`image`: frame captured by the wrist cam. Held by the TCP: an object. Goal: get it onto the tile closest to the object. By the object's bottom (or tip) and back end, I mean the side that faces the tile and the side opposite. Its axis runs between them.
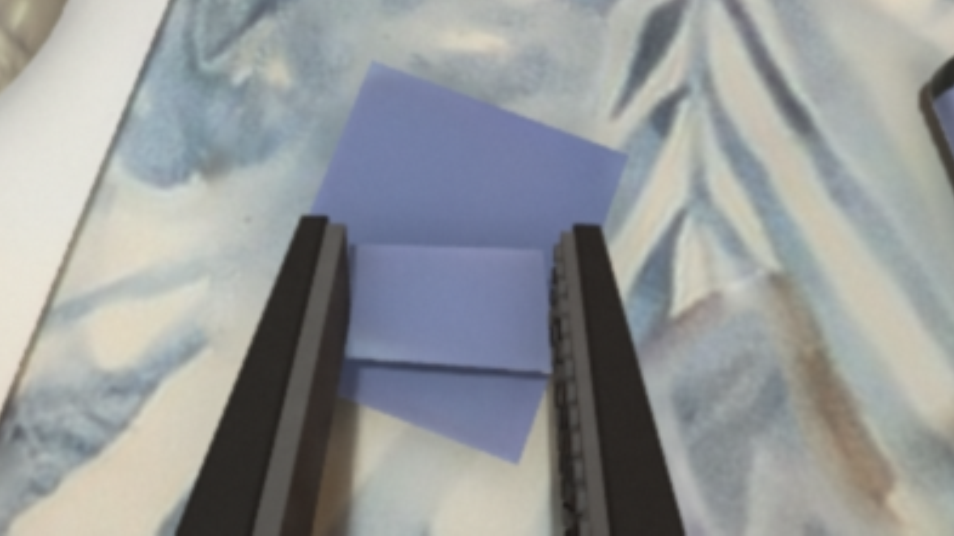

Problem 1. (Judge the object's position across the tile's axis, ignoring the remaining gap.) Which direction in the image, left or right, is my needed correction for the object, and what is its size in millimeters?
Left, 1 mm
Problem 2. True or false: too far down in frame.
True
